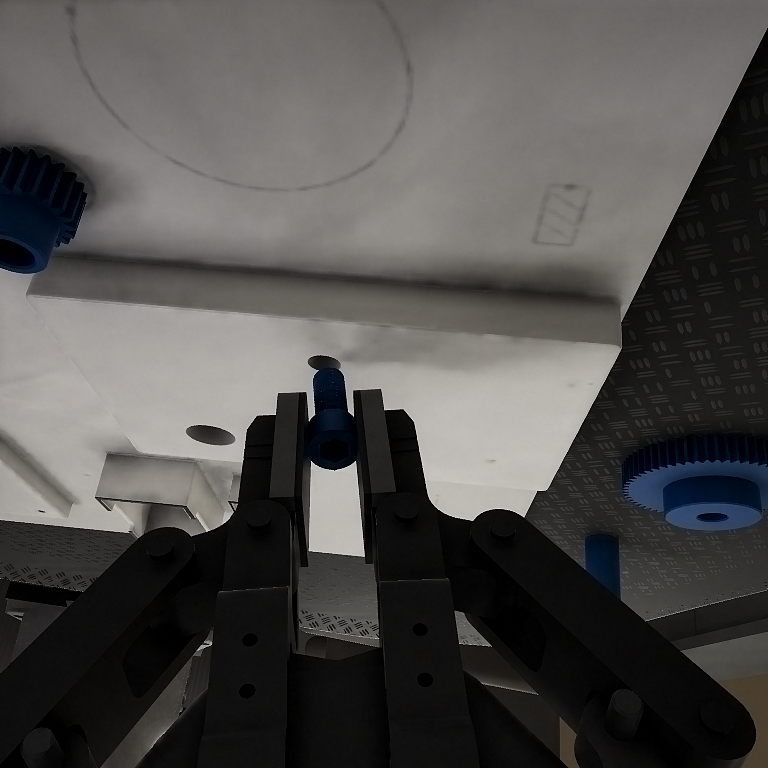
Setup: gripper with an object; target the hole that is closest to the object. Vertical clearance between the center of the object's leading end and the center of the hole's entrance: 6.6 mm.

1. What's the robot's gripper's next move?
Tilt the object's tail end 8° to the left and 28° away from the viewer, pivoting on its leading end. Shift the object 2 mm to the left and 5 mm away from the viewer. Then push it straight in.

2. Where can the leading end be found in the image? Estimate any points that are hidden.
[328, 378]

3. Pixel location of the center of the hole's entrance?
[324, 364]

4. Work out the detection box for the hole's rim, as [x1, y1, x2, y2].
[307, 355, 340, 372]

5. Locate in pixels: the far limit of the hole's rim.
[323, 371]

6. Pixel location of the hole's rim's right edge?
[340, 366]

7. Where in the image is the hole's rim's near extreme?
[325, 356]

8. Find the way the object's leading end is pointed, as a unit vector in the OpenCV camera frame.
[-0.10, -0.60, 0.80]

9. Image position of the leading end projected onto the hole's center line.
[320, 385]

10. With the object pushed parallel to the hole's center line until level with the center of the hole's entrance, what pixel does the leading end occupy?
[331, 356]
